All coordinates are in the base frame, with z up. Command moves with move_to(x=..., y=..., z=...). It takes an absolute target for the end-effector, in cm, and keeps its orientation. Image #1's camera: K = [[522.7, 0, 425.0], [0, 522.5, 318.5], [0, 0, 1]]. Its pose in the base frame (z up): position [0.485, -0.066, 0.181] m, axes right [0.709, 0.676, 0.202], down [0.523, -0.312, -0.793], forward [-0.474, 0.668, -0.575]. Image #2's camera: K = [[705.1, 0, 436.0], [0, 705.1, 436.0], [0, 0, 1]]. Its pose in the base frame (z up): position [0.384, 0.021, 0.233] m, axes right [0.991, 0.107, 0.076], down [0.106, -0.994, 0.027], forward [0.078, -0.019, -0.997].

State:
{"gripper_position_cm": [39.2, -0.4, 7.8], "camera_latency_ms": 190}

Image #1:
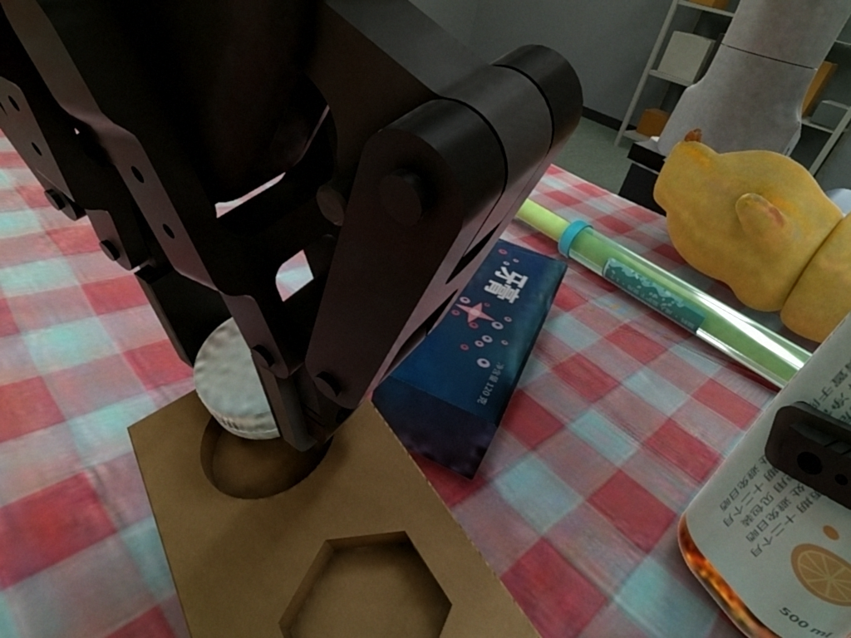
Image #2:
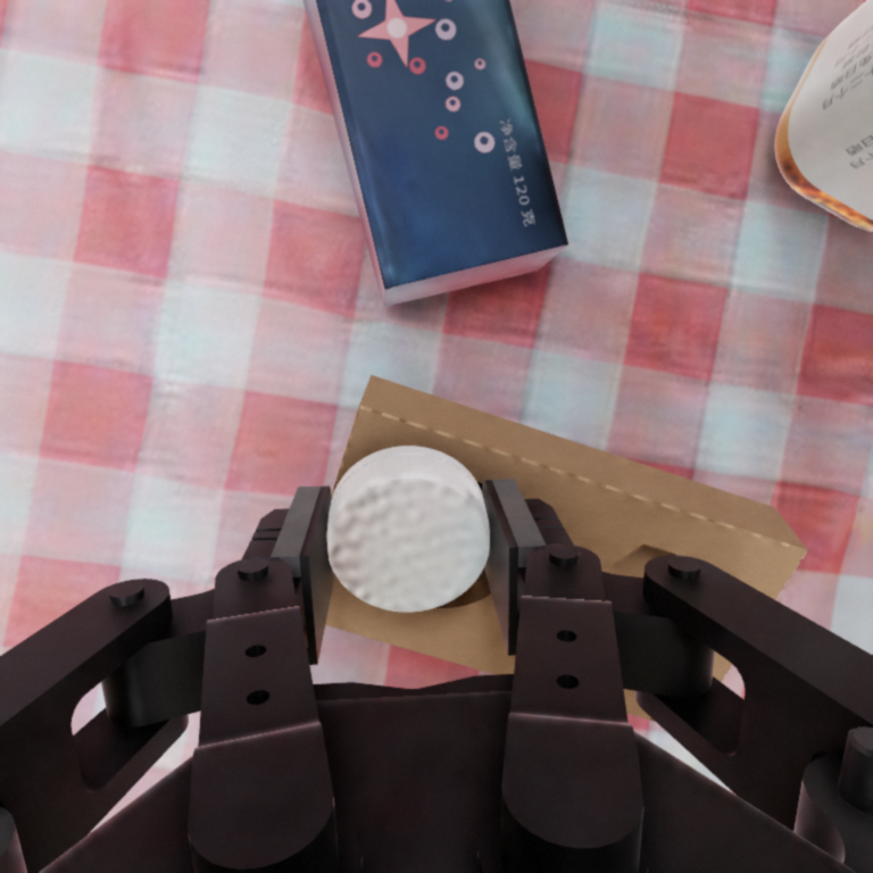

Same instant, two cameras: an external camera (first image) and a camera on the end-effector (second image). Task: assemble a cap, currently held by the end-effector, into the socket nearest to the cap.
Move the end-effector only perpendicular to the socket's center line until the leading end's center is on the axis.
move_to(x=40.1, y=-1.3, z=7.5)
